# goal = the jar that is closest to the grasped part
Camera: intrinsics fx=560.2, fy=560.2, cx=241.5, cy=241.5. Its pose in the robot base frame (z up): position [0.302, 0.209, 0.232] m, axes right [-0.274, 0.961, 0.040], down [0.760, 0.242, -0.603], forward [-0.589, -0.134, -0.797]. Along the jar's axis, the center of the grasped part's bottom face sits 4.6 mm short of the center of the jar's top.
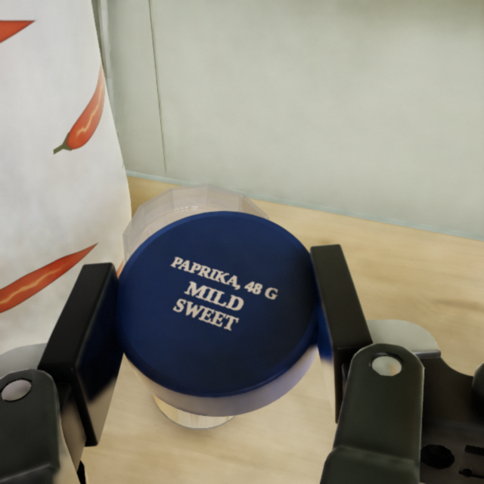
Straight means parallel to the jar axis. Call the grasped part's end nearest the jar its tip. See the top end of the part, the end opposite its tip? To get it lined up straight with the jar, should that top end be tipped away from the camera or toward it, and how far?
Away from the camera, 2 degrees.
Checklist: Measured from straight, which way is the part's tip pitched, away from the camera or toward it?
The tip is pitched 2° away from the camera.
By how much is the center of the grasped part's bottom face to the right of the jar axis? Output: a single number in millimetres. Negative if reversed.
5.8
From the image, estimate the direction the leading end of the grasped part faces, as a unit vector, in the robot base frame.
[-0.08, 0.11, -0.99]
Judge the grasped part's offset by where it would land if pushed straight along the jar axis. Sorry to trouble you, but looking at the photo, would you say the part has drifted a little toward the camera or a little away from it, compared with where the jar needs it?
toward
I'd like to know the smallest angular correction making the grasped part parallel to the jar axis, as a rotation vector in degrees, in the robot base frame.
[-6, -4, 0]
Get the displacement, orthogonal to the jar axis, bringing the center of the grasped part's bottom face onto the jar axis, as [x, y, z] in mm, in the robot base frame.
[-25.2, -14.4, 0.0]
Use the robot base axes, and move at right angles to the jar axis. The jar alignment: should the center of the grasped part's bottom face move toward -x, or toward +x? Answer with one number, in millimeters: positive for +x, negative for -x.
-25.2
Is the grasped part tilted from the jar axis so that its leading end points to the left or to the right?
Right
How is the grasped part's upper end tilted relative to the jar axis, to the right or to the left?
Left
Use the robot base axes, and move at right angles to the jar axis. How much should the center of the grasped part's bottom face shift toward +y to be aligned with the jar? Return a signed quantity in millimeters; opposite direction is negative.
-14.4
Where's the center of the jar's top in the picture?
(199, 239)
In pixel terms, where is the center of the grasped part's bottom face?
(221, 318)
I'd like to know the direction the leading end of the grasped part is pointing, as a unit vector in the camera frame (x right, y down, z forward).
[0.09, 0.57, 0.82]
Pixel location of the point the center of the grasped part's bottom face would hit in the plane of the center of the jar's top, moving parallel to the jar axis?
(221, 326)
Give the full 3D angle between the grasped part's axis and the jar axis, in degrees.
8°
